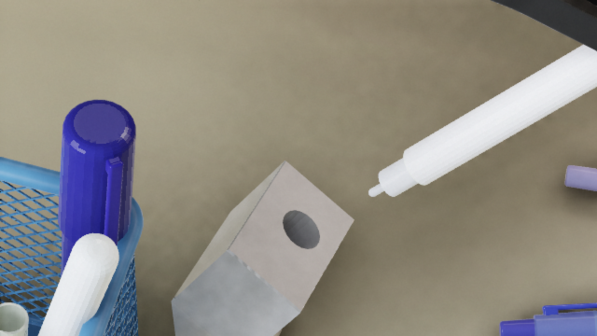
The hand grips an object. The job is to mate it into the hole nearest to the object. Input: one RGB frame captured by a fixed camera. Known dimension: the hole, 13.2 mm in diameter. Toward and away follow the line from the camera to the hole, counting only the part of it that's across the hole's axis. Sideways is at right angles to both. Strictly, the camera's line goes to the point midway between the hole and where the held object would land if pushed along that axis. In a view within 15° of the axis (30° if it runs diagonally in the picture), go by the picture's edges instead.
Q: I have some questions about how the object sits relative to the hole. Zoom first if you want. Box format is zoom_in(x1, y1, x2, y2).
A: zoom_in(230, 80, 460, 310)
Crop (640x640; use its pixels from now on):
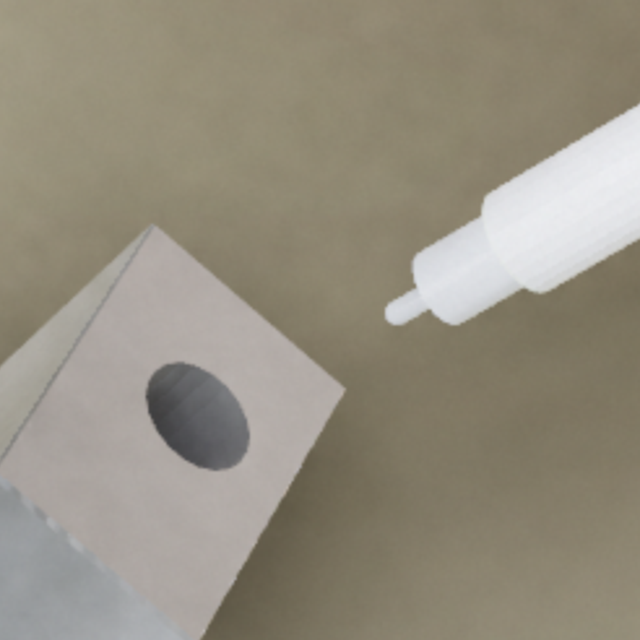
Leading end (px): (388, 318)
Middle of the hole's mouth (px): (198, 416)
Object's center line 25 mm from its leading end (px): (571, 211)
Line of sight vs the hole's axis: 48 degrees
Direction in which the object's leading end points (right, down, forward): [-0.74, 0.45, 0.51]
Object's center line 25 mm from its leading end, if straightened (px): (529, 194)
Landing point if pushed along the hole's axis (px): (255, 435)
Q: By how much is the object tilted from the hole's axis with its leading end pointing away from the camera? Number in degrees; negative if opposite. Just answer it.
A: -10
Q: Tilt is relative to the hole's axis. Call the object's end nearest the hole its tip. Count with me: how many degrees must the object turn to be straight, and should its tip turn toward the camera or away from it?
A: 10 degrees, away from the camera.
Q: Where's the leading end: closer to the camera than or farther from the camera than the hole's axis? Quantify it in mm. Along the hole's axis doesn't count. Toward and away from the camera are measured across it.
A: Farther, 5 mm
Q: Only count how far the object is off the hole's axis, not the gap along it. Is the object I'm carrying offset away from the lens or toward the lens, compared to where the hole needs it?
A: It's offset away from the lens.
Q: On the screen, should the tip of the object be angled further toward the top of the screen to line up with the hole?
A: No
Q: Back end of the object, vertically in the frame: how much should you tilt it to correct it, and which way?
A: 10°, up
